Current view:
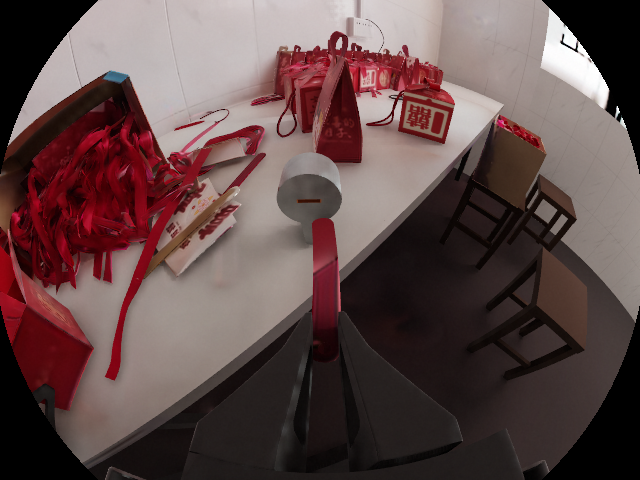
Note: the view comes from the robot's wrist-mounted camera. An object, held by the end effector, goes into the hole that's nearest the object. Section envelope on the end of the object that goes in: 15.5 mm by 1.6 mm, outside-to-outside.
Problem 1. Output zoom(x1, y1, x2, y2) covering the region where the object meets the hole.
zoom(270, 190, 380, 300)
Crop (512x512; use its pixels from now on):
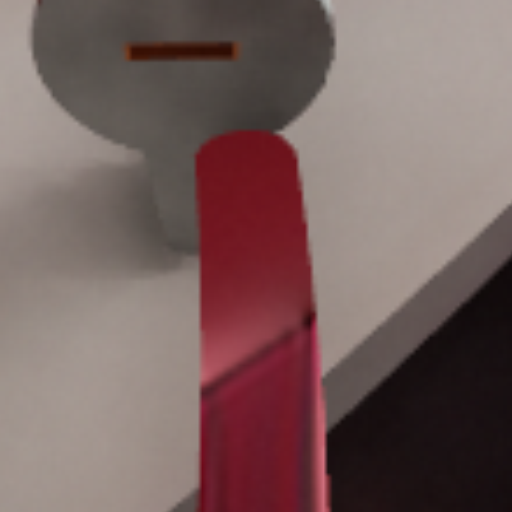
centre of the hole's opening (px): (181, 51)
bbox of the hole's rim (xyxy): [128, 43, 233, 59]
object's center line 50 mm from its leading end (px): (251, 424)
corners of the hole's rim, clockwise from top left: (128, 44), (233, 43), (233, 58), (130, 59)
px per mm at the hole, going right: 6.1
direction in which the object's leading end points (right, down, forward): [0.00, -0.77, 0.64]
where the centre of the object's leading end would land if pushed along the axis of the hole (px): (246, 55)
